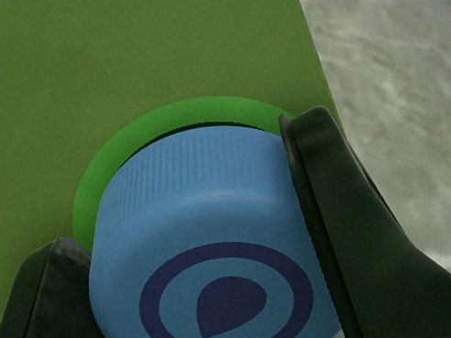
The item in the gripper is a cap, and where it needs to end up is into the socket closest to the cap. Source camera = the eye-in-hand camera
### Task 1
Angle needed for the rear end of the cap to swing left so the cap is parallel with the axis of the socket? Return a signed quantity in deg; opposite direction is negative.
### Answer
-7

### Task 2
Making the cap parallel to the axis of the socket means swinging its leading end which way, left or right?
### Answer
Left

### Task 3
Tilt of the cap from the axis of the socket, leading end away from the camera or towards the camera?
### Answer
Towards

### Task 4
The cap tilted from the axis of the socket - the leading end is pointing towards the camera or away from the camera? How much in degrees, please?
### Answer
Towards, 3 degrees

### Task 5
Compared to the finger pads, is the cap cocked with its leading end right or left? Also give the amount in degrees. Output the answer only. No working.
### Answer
Left, 1 degree

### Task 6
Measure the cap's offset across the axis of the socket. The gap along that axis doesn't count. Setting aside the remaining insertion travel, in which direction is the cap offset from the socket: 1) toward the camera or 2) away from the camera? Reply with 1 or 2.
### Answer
1
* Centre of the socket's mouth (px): (210, 218)
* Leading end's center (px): (219, 228)
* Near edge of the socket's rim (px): (184, 125)
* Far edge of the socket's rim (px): (231, 297)
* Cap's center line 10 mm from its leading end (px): (224, 282)
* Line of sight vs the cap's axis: 41 degrees
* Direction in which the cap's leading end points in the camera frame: [-0.05, -0.54, 0.84]
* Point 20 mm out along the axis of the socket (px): (233, 308)
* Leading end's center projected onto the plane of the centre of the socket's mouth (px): (206, 184)
